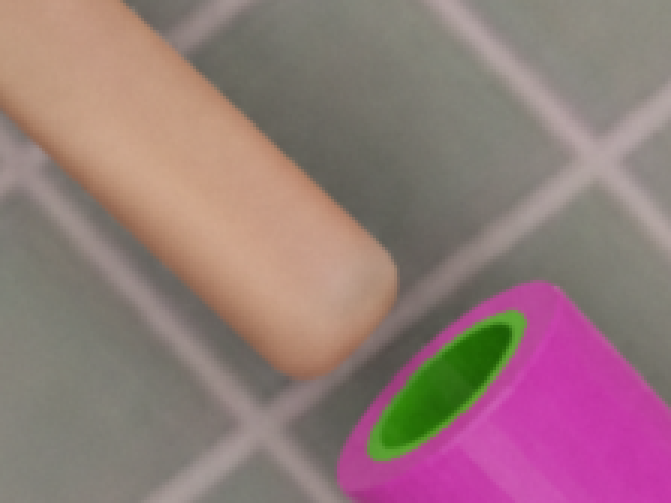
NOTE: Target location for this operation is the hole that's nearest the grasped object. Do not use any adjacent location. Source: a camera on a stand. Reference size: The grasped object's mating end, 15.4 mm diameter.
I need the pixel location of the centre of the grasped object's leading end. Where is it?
(360, 337)
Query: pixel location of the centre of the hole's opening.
(445, 385)
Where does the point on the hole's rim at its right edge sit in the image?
(508, 326)
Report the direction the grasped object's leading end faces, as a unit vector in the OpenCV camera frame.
[0.73, 0.68, 0.11]
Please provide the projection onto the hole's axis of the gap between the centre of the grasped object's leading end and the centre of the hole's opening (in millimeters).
7.1 mm
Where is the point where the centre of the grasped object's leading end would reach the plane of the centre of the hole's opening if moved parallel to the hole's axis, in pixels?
(409, 389)
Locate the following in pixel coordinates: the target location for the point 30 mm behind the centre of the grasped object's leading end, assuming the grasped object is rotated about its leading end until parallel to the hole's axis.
(146, 112)
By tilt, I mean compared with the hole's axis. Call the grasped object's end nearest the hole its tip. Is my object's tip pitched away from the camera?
No.
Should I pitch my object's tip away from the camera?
Yes.
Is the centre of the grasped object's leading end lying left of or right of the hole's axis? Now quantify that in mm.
Left, 2.7 mm
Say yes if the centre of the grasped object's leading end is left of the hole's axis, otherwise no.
Yes
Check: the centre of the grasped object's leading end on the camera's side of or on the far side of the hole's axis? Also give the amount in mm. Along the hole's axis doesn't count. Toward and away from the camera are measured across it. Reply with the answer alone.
Far side, 6.9 mm
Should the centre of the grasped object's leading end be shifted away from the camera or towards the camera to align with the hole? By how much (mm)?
Towards, 6.9 mm
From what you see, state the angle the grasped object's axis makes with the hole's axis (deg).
10 deg
